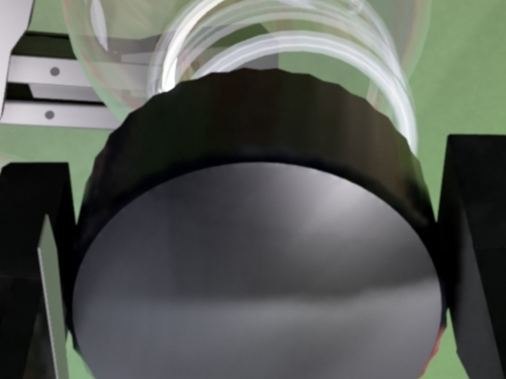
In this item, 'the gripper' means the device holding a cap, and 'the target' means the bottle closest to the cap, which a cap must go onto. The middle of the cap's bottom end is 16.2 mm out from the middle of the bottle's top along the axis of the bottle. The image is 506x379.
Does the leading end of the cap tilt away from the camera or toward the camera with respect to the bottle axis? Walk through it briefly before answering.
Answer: Leading end at (257, 222)
10 mm back along its center line: (257, 274)
If it were straight, that would be at (266, 268)
The difference has a component of 3.5 px away from the camera
At about 7.68 px/mm, that's 3.5 / 7.68 = 0.5 mm
Its rear end leans asin(0.5 / 10) = 3° that way, so its leading end points toward the camera
=> toward
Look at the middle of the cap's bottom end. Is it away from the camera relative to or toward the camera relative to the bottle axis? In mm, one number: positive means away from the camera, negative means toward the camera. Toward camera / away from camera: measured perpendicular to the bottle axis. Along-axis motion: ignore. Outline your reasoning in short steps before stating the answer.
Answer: Leading end at (257, 222), bottle at (293, 156)
Gap along the axis ≈ 16.2 mm
Pushed straight on, it lands at (244, 158)
Its miss has a component of 9.3 px toward the camera
Scale that way ≈ 6.85 px/mm
Offset = 9.3 / 6.85 = 1.4 mm
=> -1.4
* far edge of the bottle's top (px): (317, 262)
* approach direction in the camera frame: [-0.12, -0.47, 0.87]
